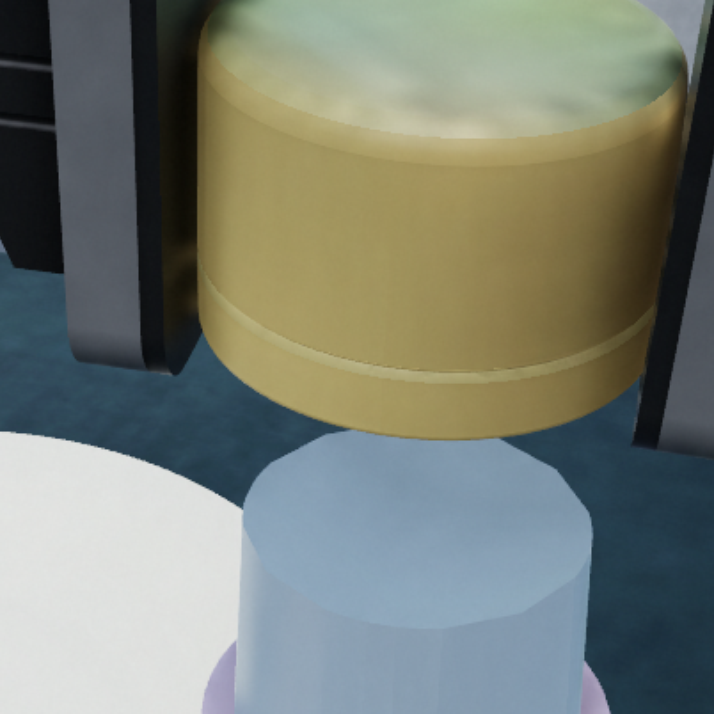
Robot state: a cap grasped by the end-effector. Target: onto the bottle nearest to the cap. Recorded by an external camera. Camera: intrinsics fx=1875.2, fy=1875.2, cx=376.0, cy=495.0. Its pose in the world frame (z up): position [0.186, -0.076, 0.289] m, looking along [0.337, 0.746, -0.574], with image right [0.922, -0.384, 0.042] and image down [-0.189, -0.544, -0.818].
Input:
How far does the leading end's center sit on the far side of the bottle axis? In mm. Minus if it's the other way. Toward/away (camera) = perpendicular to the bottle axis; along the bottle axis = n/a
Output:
-2
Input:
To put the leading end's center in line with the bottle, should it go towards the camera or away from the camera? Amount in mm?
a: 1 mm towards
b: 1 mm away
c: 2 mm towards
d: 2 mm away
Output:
d
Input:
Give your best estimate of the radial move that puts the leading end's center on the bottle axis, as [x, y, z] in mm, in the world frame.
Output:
[1.2, 1.8, 0.0]
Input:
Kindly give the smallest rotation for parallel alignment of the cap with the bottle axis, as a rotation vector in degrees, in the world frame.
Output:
[-1, 0, 0]
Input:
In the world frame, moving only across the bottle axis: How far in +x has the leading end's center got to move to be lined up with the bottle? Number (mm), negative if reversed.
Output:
+1
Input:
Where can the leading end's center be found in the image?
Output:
(427, 314)
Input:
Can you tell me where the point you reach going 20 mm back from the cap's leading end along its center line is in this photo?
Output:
(447, 44)
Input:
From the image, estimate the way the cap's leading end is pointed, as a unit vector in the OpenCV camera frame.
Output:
[-0.05, 0.81, 0.59]
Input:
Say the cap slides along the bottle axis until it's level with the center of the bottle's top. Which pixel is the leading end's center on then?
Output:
(412, 534)
